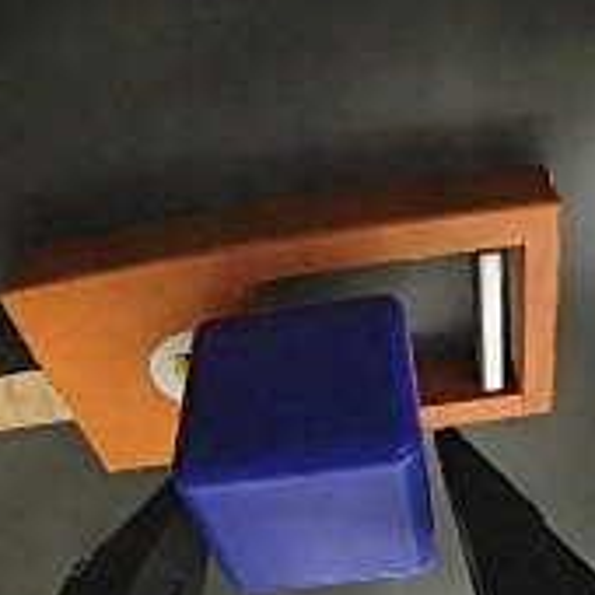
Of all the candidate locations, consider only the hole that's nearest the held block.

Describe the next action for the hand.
Tilt the held block's tail end 4° away from the viewer, pivoting on its leading end. Move the held block 17 mm to the right. Then push it straight in.

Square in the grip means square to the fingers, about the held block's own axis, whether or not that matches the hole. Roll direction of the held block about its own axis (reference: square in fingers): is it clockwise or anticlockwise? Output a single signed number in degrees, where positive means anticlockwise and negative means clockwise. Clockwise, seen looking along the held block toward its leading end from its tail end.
-1
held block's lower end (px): [313, 370]
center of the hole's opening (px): [393, 343]
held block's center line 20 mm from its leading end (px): [312, 444]
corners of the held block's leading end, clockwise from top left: [195, 315], [397, 285], [416, 419], [243, 442]
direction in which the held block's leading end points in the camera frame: [-0.06, -0.73, 0.68]
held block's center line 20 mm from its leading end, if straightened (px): [315, 449]
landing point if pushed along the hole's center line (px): [312, 351]
